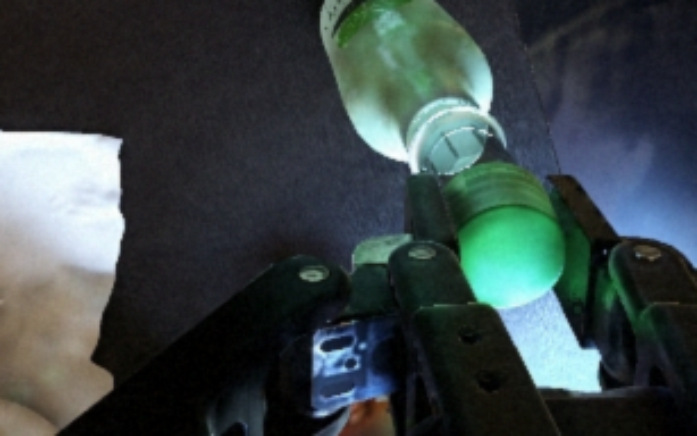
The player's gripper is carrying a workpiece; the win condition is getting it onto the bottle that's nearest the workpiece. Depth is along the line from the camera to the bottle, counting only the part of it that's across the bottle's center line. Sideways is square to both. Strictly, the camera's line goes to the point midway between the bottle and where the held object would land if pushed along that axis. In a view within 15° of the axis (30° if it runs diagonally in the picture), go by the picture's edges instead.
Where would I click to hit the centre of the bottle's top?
[478, 185]

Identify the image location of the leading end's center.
[491, 212]

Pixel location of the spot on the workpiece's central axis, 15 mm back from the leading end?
[504, 251]

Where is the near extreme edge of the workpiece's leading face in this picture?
[465, 168]

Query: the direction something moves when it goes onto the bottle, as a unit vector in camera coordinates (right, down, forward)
[-0.18, -0.32, 0.93]

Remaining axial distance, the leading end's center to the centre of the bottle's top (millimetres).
9 mm

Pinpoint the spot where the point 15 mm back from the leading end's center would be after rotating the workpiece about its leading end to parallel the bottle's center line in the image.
[513, 247]

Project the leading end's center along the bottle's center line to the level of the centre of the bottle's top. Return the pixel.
[480, 193]

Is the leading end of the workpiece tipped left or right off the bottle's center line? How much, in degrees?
Right, 8°

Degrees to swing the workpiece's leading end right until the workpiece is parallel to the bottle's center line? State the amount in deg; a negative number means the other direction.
-8

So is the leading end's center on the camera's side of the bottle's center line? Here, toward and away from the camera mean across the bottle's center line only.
No

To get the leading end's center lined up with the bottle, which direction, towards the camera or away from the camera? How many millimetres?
Towards, 2 mm

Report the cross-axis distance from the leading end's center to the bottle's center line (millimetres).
2 mm
